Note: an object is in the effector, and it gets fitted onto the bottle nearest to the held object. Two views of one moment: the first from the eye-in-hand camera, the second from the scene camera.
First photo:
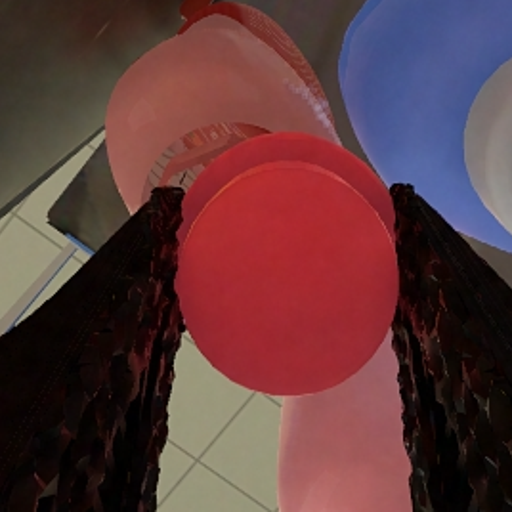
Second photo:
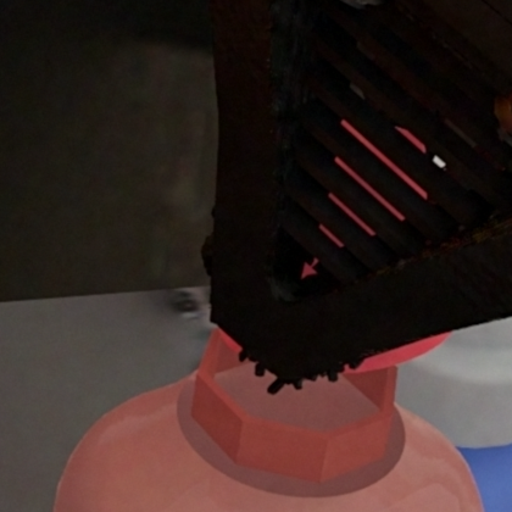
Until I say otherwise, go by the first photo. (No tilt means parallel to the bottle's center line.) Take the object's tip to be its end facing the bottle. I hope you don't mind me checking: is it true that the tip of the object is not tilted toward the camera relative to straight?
Yes
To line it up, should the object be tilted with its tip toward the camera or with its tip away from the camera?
Tilt it 14° with its tip toward the camera.
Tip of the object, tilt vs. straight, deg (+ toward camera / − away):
-14°
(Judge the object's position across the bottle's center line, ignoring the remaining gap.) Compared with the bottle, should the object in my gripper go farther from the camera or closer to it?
It should go farther from the camera.
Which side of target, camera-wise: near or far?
Near.
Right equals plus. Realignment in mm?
-10.4 mm
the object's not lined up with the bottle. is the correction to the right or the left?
to the left
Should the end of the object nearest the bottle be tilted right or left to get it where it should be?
left
